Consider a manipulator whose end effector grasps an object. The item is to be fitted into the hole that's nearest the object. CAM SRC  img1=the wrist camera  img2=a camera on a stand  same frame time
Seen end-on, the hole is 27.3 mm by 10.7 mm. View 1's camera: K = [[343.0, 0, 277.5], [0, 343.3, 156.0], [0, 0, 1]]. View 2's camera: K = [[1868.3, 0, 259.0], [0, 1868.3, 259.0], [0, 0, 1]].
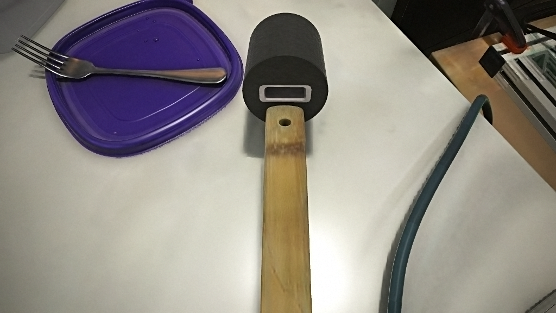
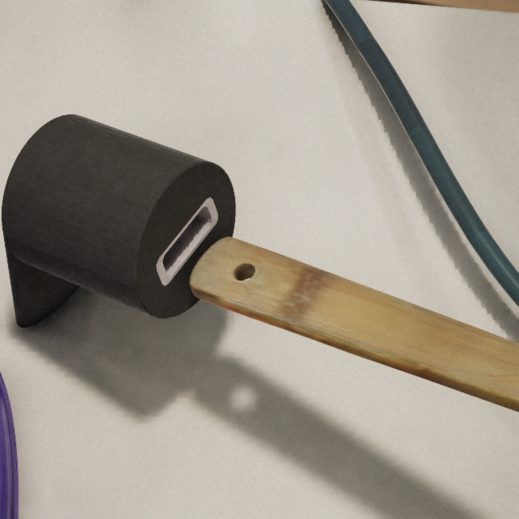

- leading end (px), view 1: (284, 109)
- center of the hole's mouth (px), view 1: (285, 93)
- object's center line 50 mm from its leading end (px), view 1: (284, 161)
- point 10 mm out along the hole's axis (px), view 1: (285, 103)
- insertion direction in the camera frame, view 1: [0.02, -0.71, 0.70]
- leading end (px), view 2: (202, 263)
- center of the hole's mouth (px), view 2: (187, 241)
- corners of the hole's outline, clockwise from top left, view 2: (206, 203), (213, 223), (168, 279), (161, 259)
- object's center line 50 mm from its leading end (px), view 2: (321, 307)
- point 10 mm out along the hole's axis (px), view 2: (210, 250)
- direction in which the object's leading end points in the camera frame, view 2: [-0.81, -0.29, 0.51]
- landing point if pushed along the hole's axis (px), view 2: (194, 260)
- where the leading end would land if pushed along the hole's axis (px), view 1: (284, 106)
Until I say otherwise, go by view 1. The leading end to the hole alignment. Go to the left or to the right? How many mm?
right, 0.3 mm
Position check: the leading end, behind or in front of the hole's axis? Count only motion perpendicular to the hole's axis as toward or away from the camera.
behind
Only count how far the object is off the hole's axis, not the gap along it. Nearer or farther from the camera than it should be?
farther
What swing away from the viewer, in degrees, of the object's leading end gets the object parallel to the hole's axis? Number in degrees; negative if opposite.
-1
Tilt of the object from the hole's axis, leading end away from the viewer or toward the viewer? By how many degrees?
away, 1 degree
